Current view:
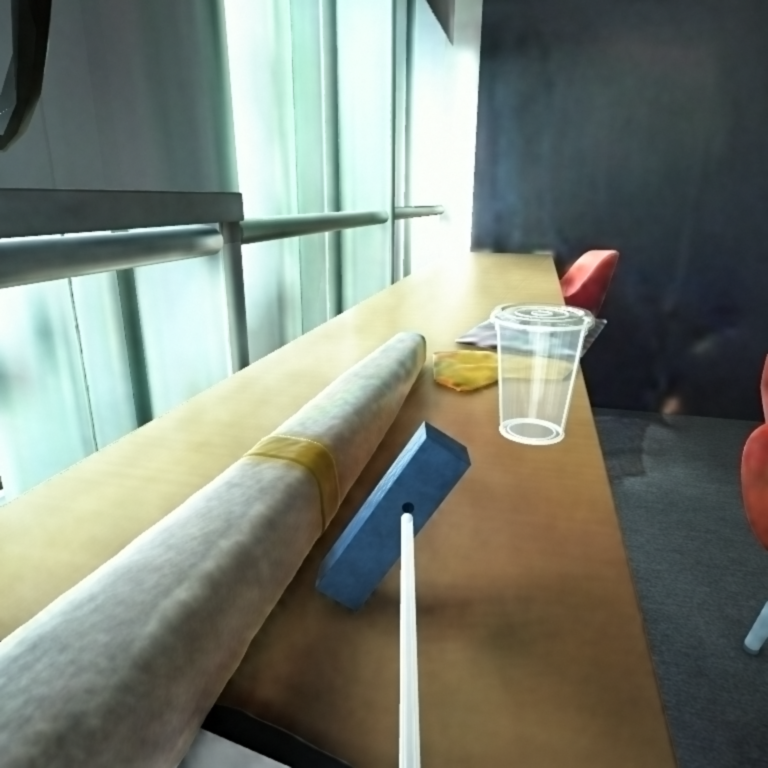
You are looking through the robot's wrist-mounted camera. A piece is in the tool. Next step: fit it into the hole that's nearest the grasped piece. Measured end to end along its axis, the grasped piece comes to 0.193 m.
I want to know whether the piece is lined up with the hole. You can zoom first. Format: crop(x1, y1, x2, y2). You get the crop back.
crop(370, 460, 470, 560)
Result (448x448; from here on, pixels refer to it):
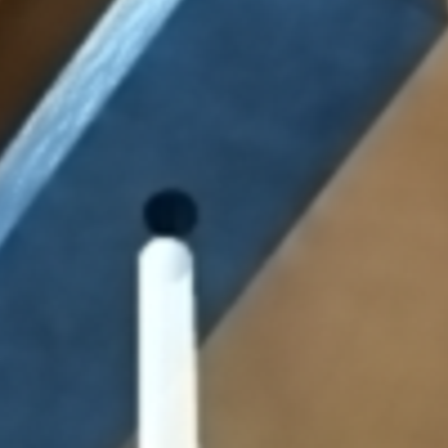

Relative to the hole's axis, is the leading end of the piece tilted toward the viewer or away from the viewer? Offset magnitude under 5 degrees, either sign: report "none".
none

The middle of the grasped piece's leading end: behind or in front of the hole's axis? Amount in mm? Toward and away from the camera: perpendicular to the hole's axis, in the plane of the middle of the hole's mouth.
In front, 2.3 mm

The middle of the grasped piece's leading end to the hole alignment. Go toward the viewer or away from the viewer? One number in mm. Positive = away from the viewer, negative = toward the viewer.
2.3

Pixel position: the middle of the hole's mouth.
[170, 214]

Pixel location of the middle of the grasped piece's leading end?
[166, 261]

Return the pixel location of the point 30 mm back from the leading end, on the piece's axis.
[167, 410]

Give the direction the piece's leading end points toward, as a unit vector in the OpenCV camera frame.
[0.03, -0.29, 0.96]

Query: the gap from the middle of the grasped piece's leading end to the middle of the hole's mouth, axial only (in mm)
14.6 mm

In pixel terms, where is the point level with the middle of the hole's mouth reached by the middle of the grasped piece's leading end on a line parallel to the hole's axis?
[164, 196]

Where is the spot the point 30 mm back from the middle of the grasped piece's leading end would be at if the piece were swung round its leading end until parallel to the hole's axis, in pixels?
[169, 415]

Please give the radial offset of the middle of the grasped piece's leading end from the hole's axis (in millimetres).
2.4 mm
